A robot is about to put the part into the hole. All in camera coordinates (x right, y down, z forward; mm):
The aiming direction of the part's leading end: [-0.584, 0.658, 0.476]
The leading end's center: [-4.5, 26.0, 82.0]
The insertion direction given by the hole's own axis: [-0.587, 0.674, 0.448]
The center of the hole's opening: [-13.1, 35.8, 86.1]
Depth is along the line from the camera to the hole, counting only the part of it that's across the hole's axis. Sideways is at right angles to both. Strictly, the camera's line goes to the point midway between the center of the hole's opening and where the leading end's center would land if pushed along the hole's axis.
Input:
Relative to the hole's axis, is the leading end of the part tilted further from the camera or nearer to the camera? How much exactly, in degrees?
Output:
further, 1.6°
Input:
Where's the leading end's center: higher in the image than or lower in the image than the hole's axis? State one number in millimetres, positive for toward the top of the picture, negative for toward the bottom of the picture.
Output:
0.4
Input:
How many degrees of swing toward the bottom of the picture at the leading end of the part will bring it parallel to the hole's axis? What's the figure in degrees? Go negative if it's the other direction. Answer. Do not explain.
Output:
0.8
